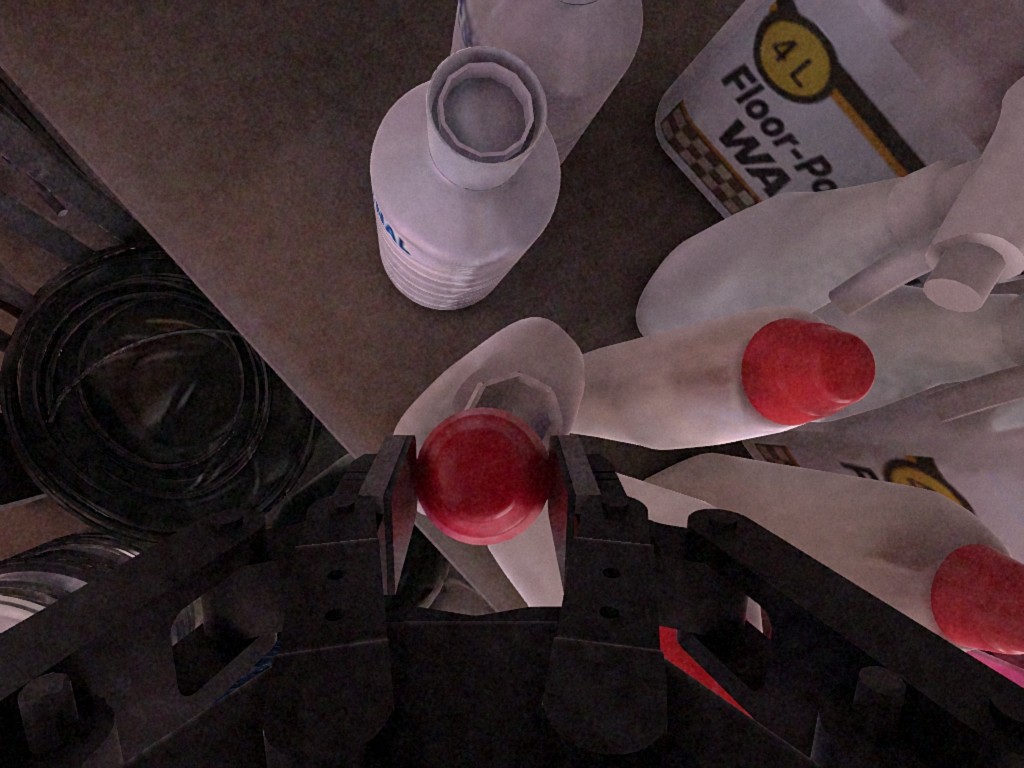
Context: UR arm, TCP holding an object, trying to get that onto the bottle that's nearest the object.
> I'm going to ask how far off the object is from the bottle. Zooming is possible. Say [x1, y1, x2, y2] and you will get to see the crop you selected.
[230, 260, 580, 610]
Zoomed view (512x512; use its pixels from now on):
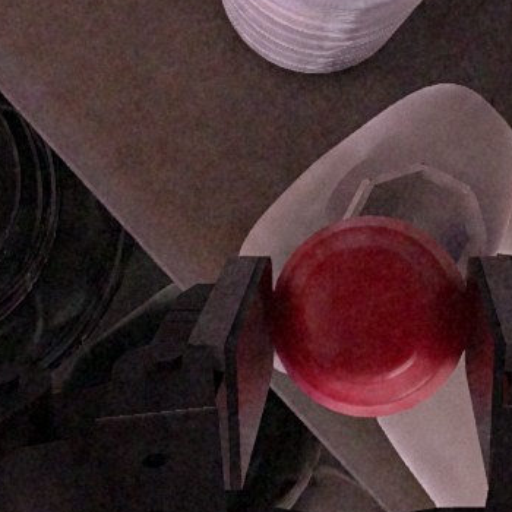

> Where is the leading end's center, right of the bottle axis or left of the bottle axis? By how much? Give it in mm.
10.7 mm left

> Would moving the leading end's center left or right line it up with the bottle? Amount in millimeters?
10.7 mm right

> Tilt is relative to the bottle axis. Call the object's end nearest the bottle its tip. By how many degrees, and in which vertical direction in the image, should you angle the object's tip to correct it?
6.8° up

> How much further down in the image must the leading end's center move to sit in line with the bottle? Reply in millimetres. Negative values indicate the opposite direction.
-13.5

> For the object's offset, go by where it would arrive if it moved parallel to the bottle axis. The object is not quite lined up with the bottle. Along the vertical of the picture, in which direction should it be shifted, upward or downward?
Upward

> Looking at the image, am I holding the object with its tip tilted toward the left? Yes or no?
No
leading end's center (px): (370, 314)
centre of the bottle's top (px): (416, 235)
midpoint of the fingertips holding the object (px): (369, 323)
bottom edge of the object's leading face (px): (369, 416)
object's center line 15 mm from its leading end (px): (367, 314)
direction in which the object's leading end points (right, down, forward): [-0.01, 0.14, 0.99]
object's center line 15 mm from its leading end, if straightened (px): (382, 325)
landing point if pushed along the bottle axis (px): (361, 306)
